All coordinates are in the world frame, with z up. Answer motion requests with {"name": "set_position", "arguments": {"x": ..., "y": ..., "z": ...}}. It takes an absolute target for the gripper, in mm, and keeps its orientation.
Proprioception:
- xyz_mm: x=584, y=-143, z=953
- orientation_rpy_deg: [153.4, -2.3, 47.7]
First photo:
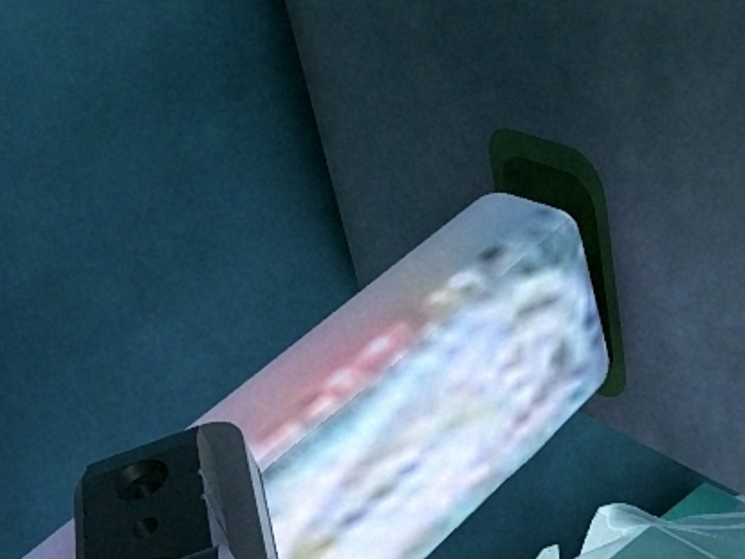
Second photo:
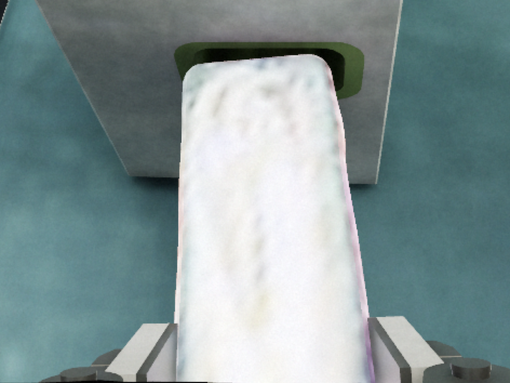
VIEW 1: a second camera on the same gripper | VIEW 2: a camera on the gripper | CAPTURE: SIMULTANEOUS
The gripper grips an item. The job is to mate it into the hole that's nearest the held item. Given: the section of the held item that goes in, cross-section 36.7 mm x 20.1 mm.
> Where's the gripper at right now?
x=584, y=-143, z=953
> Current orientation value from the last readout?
[153.4, -2.3, 47.7]
